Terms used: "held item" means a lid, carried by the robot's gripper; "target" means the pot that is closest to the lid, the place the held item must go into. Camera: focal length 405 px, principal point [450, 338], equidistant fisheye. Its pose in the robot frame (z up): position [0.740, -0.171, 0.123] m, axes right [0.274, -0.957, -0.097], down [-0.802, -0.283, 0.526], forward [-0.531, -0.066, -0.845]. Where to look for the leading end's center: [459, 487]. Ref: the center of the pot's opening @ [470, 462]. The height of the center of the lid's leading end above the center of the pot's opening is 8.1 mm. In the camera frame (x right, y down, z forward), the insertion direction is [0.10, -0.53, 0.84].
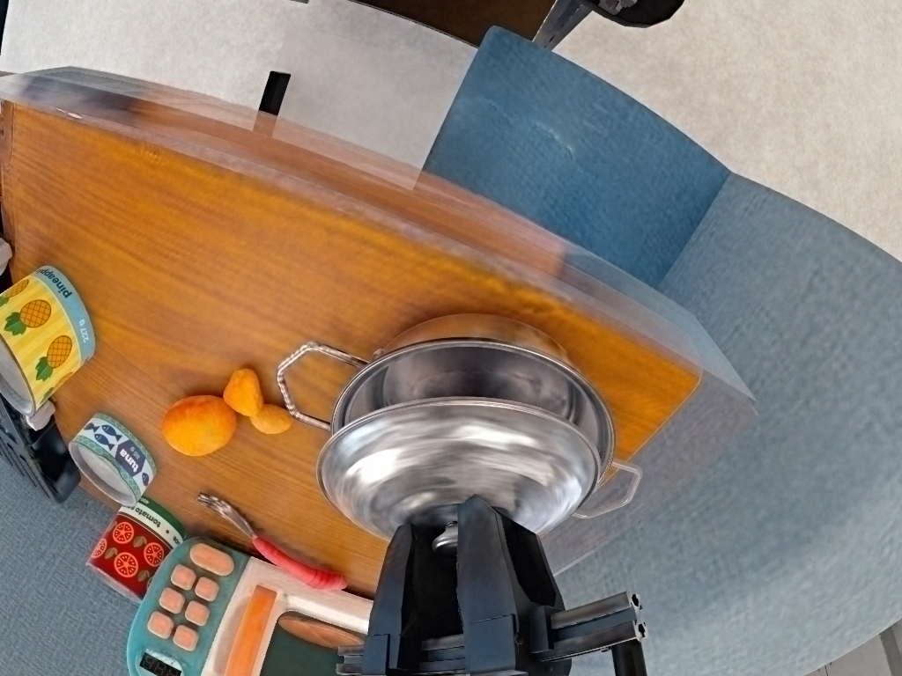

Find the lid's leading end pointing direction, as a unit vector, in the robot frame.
[0.08, 0.12, -0.99]

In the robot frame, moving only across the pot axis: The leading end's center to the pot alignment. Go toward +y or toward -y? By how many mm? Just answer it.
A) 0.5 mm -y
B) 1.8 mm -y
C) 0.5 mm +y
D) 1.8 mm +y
B

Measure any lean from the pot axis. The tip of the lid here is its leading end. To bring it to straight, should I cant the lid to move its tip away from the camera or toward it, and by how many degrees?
Tip away from the camera, 6.4°

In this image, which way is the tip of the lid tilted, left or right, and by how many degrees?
Left, 5.6 degrees

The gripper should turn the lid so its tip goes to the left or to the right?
So the tip goes to the right.

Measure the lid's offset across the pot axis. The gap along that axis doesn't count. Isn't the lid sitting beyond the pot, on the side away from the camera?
Yes

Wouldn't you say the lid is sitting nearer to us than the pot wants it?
No

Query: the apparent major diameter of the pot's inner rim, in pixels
276 px

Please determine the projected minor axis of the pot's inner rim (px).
187 px

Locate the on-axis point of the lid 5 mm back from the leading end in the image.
[460, 500]

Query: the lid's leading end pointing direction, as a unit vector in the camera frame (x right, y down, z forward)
[0.00, -0.62, 0.78]

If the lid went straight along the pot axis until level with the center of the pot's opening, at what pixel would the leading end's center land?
[461, 469]
